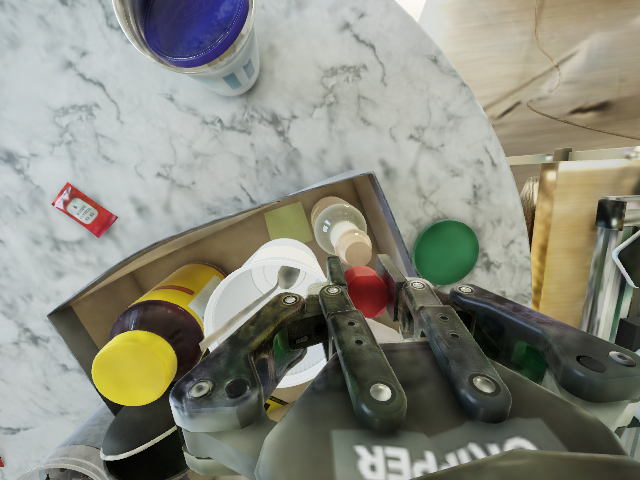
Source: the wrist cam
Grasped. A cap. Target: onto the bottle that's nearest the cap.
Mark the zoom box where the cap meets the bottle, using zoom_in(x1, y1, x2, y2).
zoom_in(290, 220, 390, 320)
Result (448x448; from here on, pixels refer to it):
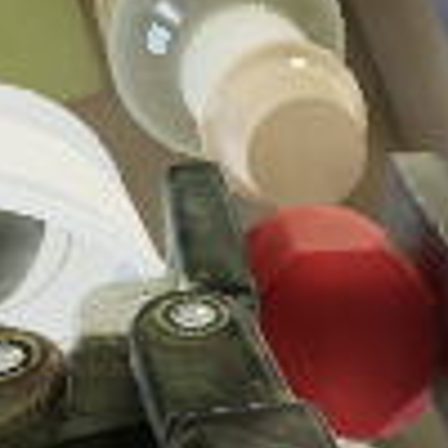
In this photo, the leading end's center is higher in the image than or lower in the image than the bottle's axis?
Lower
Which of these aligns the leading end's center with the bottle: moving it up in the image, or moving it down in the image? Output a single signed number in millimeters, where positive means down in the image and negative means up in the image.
-10
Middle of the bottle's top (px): [306, 155]
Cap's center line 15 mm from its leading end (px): [337, 346]
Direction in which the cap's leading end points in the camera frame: [-0.06, -0.23, 0.97]
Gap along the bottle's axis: 29 mm
